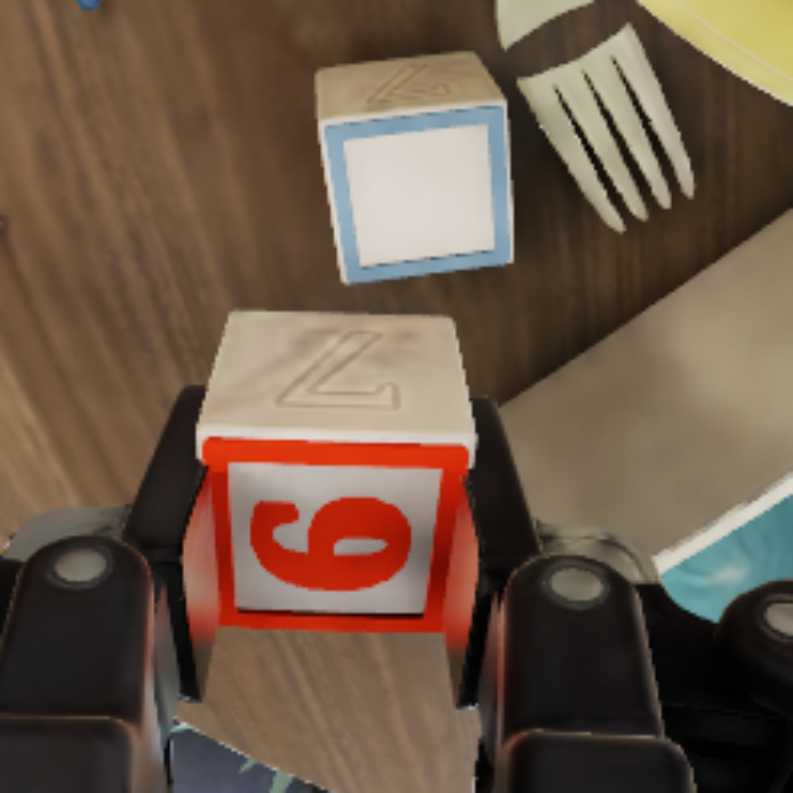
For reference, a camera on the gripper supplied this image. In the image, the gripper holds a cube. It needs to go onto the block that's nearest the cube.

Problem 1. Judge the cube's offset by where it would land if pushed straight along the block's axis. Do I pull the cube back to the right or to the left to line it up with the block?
right

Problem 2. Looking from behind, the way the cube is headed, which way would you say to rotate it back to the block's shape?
Counterclockwise.

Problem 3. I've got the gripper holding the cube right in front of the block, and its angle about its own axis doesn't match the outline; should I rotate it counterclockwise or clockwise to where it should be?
Rotate it 9.2° counterclockwise.

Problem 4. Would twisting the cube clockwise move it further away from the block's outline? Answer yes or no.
Yes

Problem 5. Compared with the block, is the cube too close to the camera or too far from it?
Too far

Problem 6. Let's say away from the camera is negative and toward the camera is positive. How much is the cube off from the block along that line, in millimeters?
-15.7 mm

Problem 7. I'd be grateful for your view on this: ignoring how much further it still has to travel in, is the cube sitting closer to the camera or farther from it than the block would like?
farther

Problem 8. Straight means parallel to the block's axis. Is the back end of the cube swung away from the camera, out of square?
No

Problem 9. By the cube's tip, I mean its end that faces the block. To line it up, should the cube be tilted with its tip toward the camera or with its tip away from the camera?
Tilt it 6.4° with its tip toward the camera.

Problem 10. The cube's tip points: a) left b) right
b

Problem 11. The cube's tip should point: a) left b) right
a

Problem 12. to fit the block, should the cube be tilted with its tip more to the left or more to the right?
left
